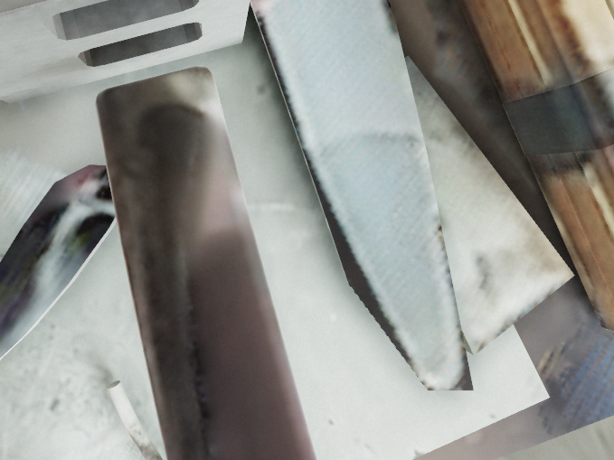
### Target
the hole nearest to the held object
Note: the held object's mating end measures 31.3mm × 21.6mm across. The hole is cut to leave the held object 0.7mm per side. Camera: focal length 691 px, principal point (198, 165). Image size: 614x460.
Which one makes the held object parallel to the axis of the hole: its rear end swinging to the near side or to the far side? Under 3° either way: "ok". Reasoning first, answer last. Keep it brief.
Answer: If it were straight, the held object would be seen about 81° from end-on
It's seen about 64° from end-on
Its rear end leans 81 - 64 = 17° to the near side, so its leading end points to the far side
=> Far side

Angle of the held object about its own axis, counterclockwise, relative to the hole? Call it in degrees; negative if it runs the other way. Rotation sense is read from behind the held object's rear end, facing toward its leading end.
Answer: -3

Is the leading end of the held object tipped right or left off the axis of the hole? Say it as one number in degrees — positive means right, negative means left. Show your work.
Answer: Leading end at (154, 91)
50 mm back along its center line: (201, 277)
If it were straight, that would be at (202, 278)
The difference has a component of 1.3 px left
At about 4.05 px/mm, that's 1.3 / 4.05 = 0.3 mm
Its rear end leans asin(0.3 / 50) = 0° that way
=> 0

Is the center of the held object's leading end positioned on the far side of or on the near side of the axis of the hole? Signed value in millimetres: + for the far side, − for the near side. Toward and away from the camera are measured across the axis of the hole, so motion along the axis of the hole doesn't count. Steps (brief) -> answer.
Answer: Leading end at (154, 91), hole at (142, 45)
Gap along the axis ≈ 12.9 mm
Pushed straight in, it lands at (142, 43)
Its miss has a component of 1.8 px to the near side
Scale that way ≈ 0.85 px/mm
Offset = 1.8 / 0.85 = 2.1 mm
=> -2.1

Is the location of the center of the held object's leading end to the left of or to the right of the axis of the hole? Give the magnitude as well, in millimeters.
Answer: Right, 0.2 mm
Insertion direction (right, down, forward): [-0.25, -0.97, 0.04]
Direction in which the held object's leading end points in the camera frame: [-0.24, -0.91, 0.33]
